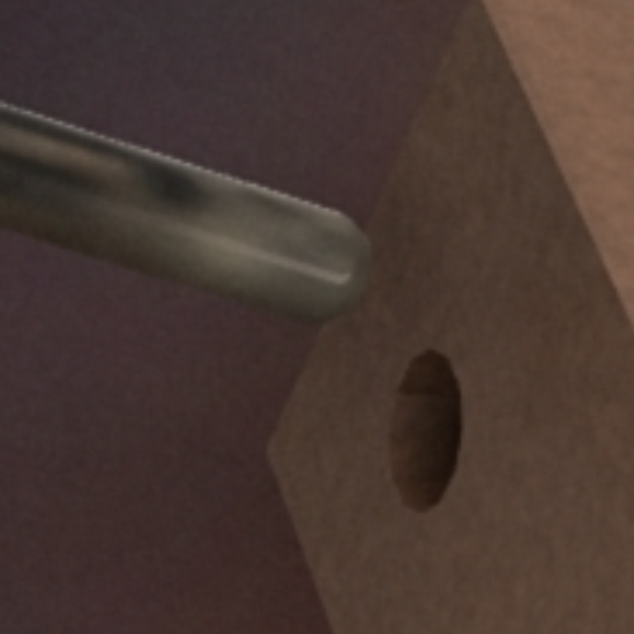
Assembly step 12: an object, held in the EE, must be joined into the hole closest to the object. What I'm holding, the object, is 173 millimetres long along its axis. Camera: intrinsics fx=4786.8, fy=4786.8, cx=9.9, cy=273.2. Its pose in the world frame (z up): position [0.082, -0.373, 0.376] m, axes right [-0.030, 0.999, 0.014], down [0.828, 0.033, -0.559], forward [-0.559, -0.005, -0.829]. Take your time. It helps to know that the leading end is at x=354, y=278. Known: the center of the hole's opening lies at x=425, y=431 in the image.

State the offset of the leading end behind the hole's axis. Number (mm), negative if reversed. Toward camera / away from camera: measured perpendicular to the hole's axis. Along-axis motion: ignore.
-7

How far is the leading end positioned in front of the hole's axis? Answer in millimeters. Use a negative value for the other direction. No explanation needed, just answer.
7

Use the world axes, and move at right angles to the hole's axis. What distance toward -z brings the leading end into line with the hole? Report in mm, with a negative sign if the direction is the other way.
10

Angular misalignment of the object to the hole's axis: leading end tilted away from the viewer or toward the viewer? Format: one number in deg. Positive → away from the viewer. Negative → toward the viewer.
-6

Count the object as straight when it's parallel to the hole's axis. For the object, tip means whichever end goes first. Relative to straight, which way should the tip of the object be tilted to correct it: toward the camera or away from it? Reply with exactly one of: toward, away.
away

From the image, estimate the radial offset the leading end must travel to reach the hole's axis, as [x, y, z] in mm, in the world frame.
[4.4, -2.9, -10.3]

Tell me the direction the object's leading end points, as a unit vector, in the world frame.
[0.07, 0.93, -0.35]

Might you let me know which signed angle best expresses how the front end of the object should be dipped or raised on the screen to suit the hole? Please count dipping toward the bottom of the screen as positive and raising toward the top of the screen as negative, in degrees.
-12°

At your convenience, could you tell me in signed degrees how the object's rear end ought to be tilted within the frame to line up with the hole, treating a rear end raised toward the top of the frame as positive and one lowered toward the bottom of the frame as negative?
-12°

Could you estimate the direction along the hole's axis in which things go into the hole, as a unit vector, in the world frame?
[-0.15, 0.93, -0.33]
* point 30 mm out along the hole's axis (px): x=7, y=394
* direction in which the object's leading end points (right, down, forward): [0.93, 0.29, 0.25]
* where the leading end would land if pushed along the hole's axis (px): x=482, y=291
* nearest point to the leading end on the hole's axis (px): x=298, y=419
